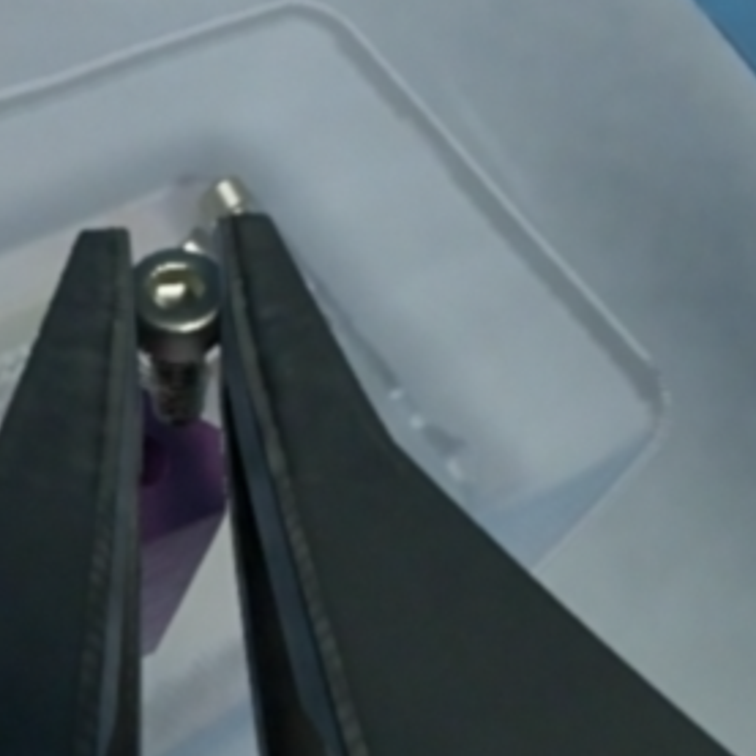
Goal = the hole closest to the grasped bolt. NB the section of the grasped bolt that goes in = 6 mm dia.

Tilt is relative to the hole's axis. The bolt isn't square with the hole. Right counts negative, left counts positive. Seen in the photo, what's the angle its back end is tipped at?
9°
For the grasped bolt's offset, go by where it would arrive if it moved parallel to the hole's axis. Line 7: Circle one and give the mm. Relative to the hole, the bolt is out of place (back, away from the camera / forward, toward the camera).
Back, away from the camera, 5.4 mm
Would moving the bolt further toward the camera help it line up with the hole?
Yes
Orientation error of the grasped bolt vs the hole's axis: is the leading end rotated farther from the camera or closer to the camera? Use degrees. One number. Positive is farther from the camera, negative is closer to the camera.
17
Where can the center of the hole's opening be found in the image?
(134, 458)
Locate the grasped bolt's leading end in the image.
(178, 406)
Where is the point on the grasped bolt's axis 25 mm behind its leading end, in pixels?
(176, 299)
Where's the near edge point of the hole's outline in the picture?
(123, 485)
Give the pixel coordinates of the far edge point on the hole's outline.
(143, 433)
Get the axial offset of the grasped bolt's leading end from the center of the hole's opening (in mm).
5.4 mm
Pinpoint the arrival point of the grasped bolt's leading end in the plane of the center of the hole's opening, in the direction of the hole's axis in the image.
(168, 433)
